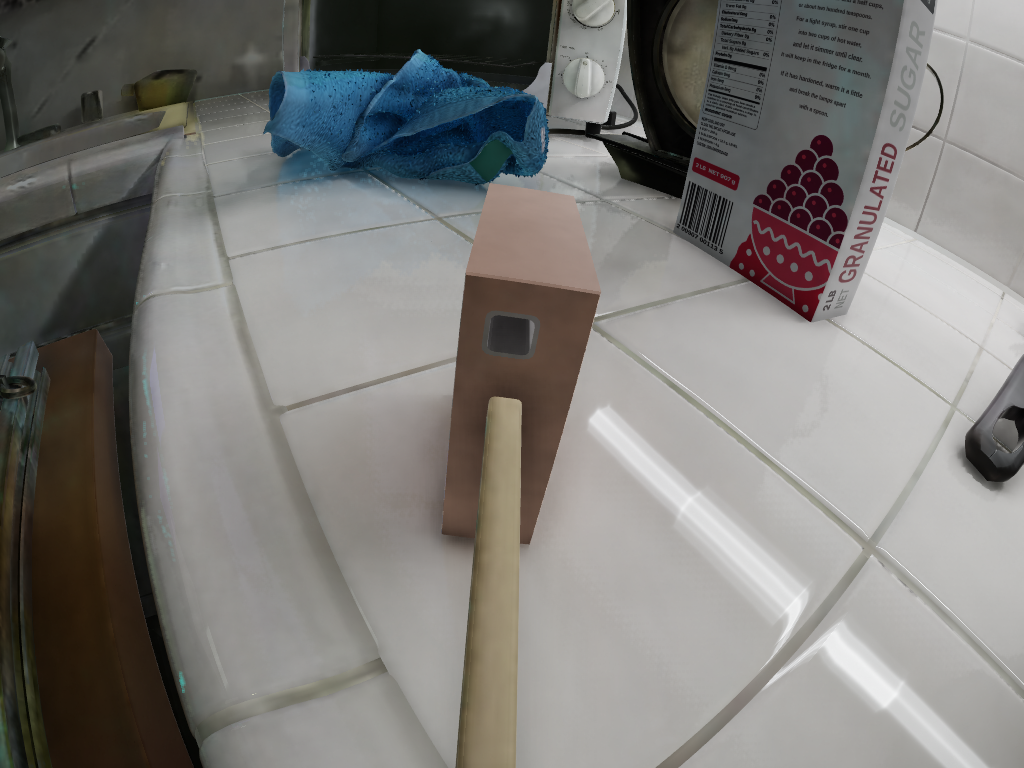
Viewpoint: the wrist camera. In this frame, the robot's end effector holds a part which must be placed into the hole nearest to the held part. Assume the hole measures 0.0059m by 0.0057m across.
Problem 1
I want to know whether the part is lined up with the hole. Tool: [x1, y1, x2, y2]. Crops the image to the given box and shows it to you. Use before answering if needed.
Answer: [260, 270, 660, 670]
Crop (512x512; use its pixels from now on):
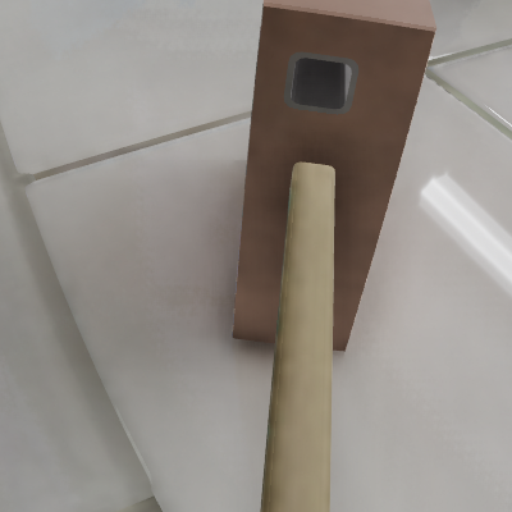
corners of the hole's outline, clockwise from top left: [295, 56], [353, 64], [344, 110], [289, 103]
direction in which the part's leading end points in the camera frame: [0.02, -0.61, 0.79]
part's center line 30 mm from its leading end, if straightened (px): [292, 490]
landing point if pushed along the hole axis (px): [316, 107]
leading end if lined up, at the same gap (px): [316, 154]
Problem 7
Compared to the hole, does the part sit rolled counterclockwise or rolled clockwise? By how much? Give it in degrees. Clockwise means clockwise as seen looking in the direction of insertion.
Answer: 0°
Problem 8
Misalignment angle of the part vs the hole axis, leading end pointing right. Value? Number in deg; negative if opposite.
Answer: 0
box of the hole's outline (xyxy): [289, 56, 353, 110]
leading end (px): [312, 178]
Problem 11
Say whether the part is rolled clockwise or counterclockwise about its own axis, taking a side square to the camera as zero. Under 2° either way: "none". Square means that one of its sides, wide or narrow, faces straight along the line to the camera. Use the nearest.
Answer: clockwise
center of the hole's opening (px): [320, 84]
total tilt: 1°
